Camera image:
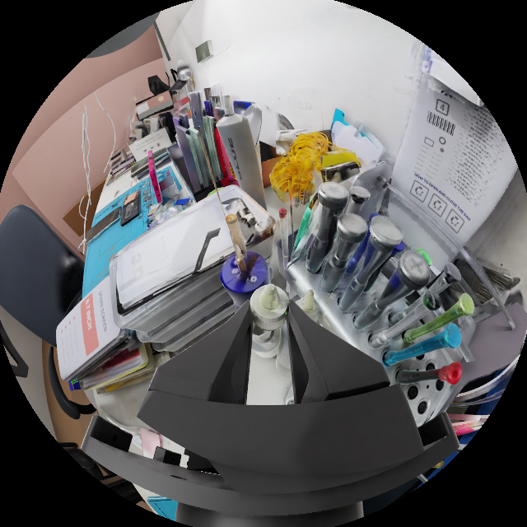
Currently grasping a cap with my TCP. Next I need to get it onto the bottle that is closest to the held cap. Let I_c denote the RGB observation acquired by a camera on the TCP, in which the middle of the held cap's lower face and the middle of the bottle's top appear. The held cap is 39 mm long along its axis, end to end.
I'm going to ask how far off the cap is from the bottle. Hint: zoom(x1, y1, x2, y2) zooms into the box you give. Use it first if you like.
zoom(200, 280, 300, 380)
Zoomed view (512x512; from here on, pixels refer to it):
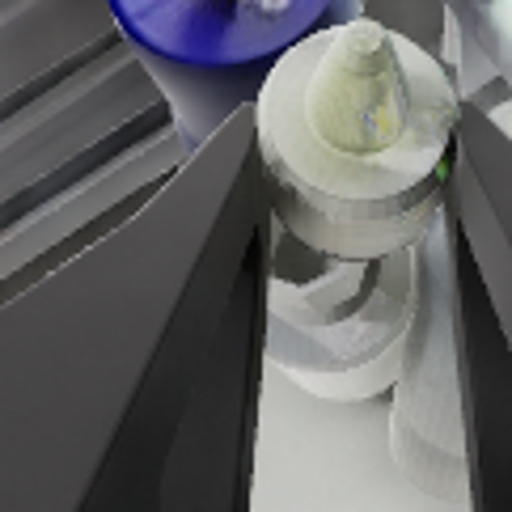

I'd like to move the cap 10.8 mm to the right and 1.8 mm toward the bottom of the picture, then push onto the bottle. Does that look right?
No. That move goes the wrong way. Swing the cap's top 6° to the left and 3° toward the bottom of the picture, pivoting on its lower end. Move the cap 10.8 mm to the left and 1.8 mm toward the bottom of the picture. Then slide it straight on.
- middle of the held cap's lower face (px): (353, 177)
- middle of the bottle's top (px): (298, 238)
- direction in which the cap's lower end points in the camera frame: [0.02, 0.58, 0.81]
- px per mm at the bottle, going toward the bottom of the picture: 6.3
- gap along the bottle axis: 25.3 mm
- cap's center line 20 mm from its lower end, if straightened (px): (335, 125)
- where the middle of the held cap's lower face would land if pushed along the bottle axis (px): (369, 224)
